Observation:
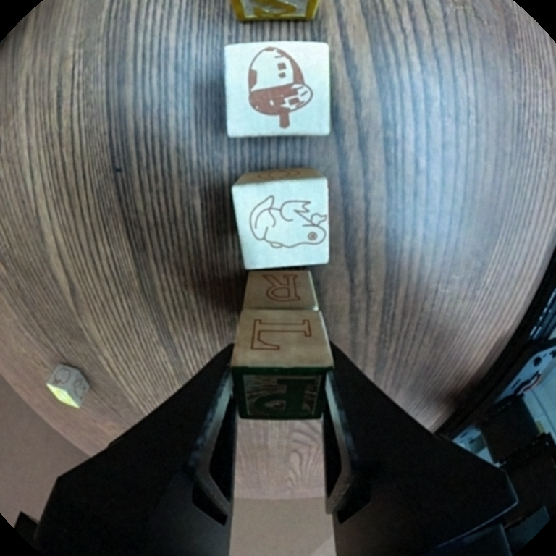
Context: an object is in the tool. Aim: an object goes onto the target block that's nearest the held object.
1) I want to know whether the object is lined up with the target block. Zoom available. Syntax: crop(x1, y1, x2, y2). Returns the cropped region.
crop(200, 270, 380, 450)
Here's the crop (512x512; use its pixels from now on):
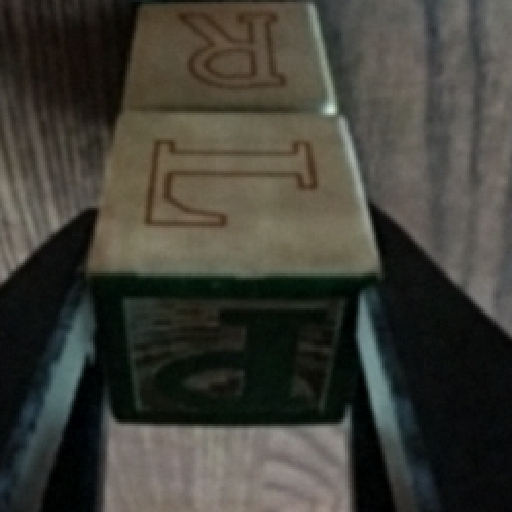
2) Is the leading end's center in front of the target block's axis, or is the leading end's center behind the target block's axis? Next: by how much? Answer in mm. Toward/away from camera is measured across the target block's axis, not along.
1.8 mm in front
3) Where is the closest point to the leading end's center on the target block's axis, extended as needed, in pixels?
(228, 204)
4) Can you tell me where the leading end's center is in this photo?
(229, 195)
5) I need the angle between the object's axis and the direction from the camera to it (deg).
41
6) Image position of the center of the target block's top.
(228, 188)
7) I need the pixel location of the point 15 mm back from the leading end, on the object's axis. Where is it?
(230, 271)
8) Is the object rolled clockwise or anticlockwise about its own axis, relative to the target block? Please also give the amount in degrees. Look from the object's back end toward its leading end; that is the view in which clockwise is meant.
1 degree clockwise
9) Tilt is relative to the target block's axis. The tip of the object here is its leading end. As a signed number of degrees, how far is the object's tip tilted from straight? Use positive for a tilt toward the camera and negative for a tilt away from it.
-5°
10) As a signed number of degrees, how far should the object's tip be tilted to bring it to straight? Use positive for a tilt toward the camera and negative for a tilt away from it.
+5°
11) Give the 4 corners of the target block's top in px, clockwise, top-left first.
(118, 109), (339, 108), (320, 250), (136, 251)
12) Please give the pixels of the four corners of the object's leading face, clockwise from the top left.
(118, 106), (344, 108), (323, 266), (132, 265)
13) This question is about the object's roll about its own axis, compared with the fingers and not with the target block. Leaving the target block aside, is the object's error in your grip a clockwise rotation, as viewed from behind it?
Yes
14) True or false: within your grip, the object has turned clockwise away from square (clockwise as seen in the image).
True
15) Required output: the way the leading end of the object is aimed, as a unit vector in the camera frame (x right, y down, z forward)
[0.00, -0.45, 0.89]
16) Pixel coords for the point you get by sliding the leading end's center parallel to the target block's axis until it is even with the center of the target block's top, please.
(229, 179)
